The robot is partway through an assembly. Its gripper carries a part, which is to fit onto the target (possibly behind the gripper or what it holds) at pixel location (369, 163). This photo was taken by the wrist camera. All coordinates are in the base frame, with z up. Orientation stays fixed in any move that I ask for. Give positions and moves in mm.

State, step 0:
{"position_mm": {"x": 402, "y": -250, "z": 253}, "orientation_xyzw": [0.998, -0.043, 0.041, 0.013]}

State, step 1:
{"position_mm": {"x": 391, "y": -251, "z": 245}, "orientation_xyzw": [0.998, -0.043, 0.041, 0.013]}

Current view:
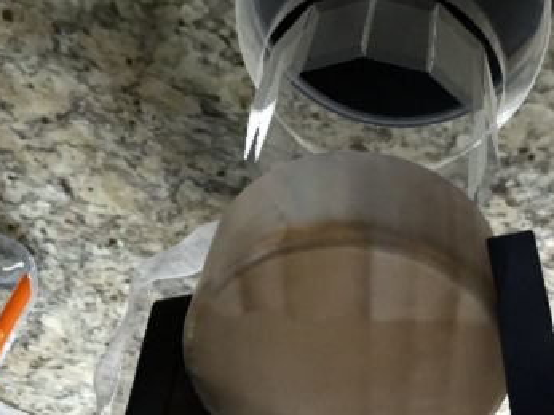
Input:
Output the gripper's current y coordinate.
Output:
-251
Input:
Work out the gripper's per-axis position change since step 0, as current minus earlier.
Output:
{"x": -11, "y": -1, "z": -8}
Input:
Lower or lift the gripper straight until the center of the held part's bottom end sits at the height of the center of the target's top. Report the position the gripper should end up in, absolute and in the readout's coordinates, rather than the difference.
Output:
{"x": 391, "y": -251, "z": 231}
